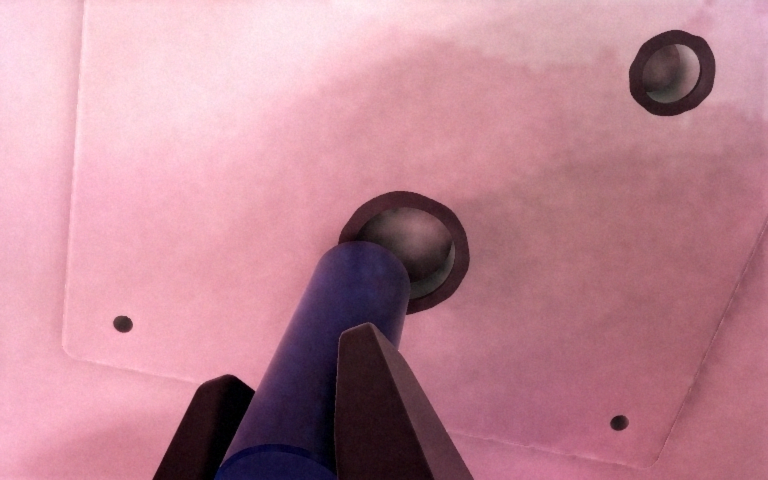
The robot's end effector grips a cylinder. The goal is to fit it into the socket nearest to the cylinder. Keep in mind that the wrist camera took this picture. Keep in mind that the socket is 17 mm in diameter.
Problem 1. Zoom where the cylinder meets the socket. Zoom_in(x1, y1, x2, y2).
zoom_in(180, 50, 610, 480)
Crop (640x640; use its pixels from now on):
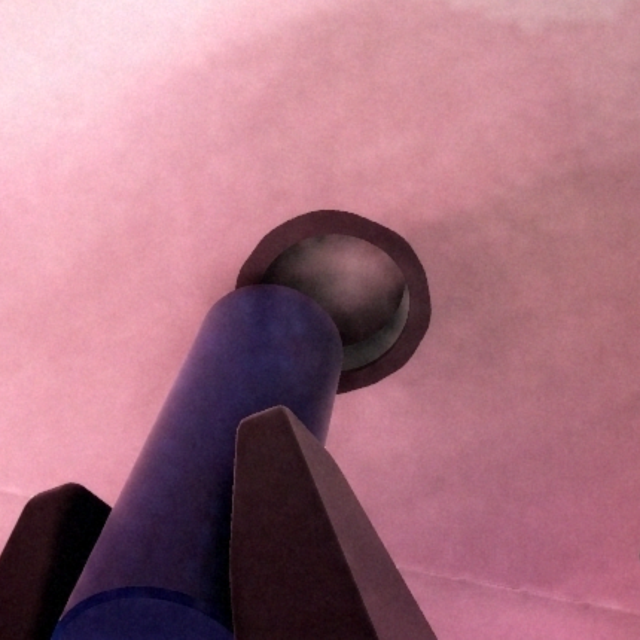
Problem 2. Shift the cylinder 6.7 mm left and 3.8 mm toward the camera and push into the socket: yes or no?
No. That move goes the wrong way. Tilt the cylinder's rear end 7° right, pivoting on its leading end. Shift the cylinder 6.7 mm right and 3.8 mm toward the camera. Then push it straight in.
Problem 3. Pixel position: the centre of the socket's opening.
x=332, y=306
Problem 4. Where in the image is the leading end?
x=270, y=348
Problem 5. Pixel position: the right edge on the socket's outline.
x=410, y=308
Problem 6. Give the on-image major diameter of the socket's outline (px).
154 px
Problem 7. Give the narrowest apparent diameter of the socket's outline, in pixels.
140 px
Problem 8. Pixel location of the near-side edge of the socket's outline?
x=335, y=233
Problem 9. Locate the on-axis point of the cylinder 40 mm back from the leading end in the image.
x=186, y=590
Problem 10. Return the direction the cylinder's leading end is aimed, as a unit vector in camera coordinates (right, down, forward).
[0.14, -0.41, 0.90]
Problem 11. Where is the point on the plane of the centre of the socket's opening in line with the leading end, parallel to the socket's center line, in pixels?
x=271, y=336
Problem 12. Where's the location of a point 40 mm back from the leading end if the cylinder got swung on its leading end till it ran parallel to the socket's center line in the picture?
x=251, y=580
